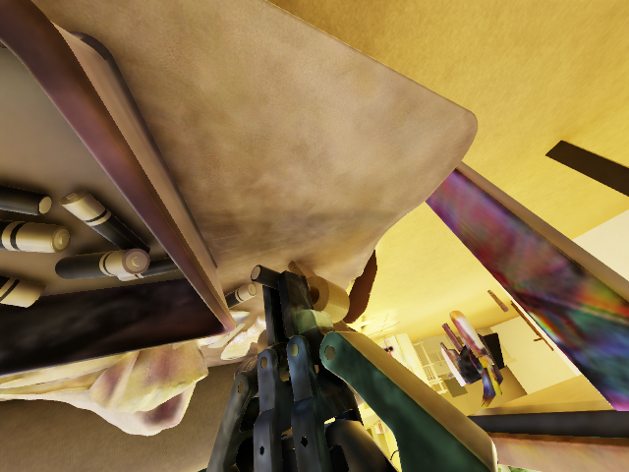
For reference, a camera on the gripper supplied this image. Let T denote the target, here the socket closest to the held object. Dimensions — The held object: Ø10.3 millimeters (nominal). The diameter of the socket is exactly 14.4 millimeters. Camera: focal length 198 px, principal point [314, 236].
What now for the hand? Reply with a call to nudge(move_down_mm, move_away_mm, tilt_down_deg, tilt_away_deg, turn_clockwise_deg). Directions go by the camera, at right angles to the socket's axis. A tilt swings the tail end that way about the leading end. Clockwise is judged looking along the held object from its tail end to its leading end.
nudge(1.6, 3.4, 0, -3, 0)
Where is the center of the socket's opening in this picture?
[311, 295]
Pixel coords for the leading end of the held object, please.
[306, 291]
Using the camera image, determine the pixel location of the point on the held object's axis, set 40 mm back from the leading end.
[261, 274]
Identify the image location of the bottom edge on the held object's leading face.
[303, 298]
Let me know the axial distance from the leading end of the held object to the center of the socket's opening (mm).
12 mm
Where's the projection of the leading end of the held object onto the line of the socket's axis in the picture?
[301, 292]
